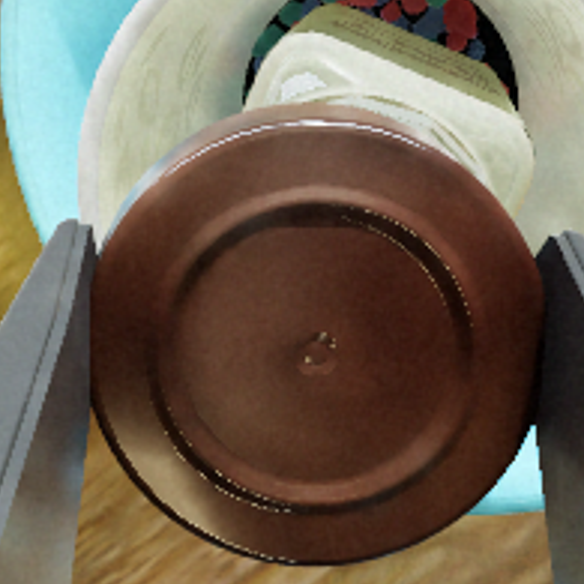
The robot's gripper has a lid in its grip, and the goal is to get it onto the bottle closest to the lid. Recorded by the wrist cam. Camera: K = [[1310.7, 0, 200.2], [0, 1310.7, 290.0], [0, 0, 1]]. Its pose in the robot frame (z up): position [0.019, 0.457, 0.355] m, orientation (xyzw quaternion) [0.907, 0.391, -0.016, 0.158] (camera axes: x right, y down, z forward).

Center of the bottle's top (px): (348, 258)
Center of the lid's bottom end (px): (306, 320)
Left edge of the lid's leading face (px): (88, 318)
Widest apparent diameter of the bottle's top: 305 px
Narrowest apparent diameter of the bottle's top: 289 px
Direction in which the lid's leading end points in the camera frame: [0.01, -0.25, 0.97]
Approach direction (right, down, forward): [0.15, -0.27, 0.95]
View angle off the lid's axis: 16°
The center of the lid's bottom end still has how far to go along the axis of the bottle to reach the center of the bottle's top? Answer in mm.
Unclear when looking along the axis: roughly 32 to 50 mm. A side view would settle it.
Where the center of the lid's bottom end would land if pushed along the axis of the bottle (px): (327, 240)
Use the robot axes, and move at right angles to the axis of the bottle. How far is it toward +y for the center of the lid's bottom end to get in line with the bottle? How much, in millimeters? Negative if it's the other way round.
0
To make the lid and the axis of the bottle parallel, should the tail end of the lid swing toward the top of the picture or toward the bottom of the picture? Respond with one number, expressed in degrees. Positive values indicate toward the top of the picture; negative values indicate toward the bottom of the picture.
-2
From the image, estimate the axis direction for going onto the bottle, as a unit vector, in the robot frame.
[0.00, 0.00, -1.00]
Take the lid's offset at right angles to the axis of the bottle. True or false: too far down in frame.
False
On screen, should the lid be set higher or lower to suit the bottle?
lower
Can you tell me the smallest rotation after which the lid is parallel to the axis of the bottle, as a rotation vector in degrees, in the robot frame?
[7, -4, 0]
